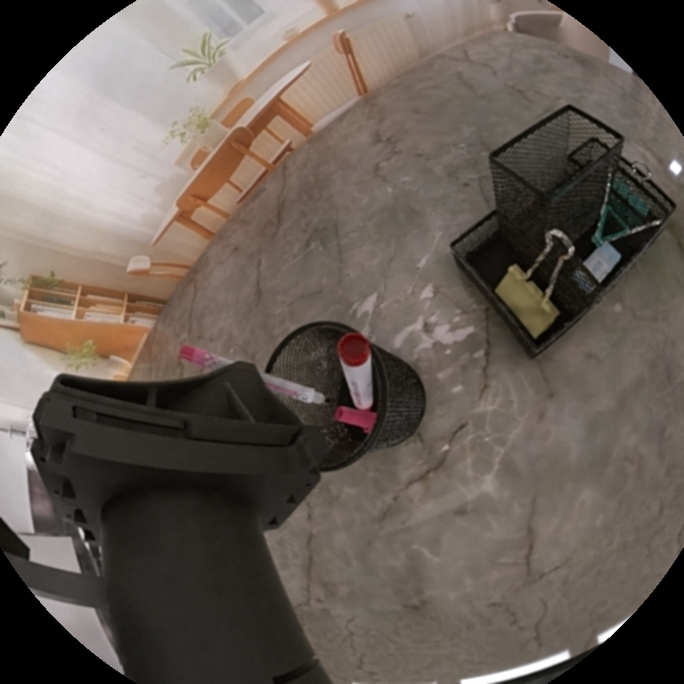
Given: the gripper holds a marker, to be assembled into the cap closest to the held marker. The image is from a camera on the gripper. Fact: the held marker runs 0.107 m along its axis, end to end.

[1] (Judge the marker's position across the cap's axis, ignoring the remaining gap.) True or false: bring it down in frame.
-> True
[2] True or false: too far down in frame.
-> False
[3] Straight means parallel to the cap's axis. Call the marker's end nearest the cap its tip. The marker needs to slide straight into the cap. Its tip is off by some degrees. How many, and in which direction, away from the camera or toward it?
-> 2 degrees, toward the camera.
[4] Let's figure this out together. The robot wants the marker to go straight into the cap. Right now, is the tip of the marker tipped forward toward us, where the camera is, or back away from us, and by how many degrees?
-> Forward toward us, 2 degrees.
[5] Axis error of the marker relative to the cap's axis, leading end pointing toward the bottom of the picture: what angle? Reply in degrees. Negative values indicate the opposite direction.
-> 1
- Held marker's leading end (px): [330, 401]
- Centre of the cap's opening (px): [339, 413]
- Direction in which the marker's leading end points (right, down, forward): [0.84, 0.35, 0.41]
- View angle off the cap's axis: 60 deg
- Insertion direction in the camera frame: [0.84, 0.33, 0.44]
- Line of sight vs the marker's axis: 64 deg
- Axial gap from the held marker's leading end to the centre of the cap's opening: 9 mm
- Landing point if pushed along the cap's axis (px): [341, 404]
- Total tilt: 2 deg
